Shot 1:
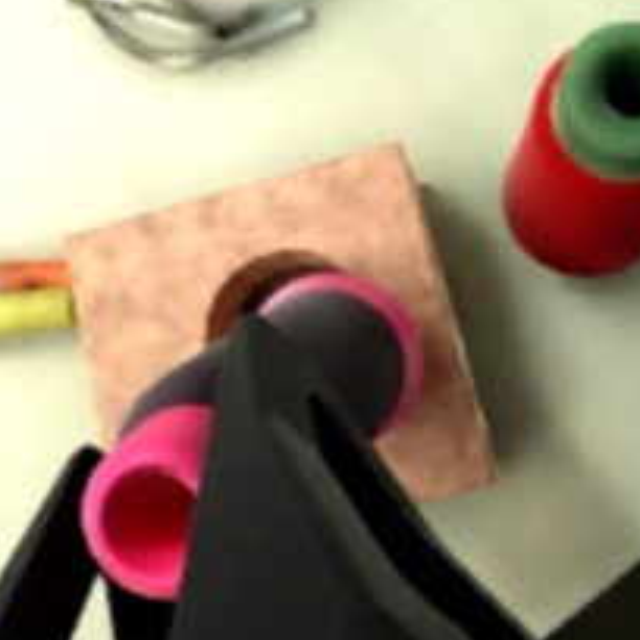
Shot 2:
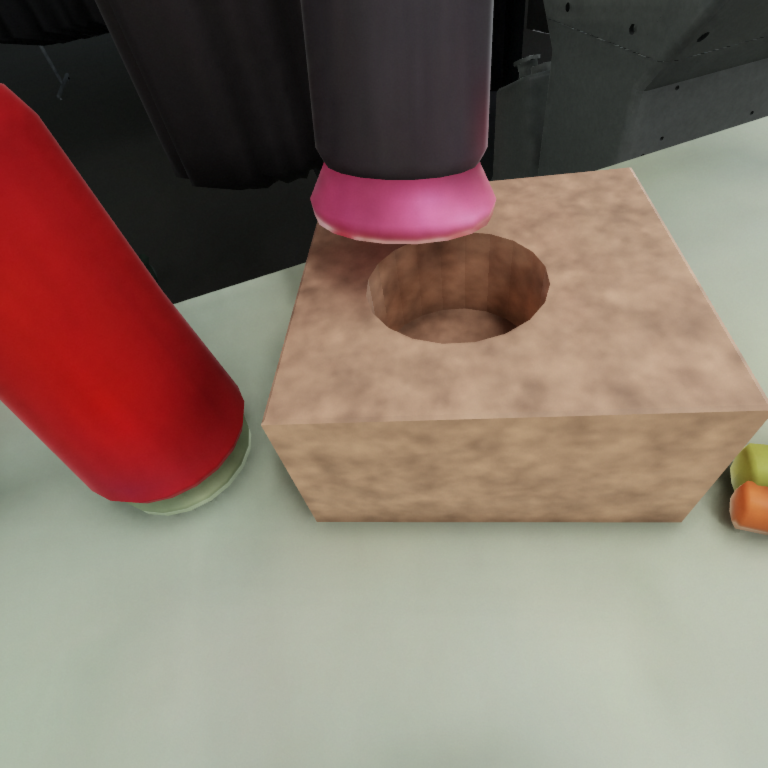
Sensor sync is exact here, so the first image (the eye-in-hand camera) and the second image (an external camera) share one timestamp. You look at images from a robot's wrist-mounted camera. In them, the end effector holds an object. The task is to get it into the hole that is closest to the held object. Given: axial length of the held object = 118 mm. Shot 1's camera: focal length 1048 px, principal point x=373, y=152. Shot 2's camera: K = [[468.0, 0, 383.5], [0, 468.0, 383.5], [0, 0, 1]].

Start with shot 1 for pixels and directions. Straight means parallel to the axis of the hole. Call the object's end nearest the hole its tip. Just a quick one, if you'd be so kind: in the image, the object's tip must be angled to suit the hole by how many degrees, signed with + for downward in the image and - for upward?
+12°
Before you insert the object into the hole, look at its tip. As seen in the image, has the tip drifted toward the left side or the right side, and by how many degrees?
The right side, 3 degrees
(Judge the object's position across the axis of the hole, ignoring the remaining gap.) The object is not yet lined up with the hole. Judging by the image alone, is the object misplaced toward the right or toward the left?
Toward the right
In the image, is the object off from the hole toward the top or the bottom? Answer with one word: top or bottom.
bottom
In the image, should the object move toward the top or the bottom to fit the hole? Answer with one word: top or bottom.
top
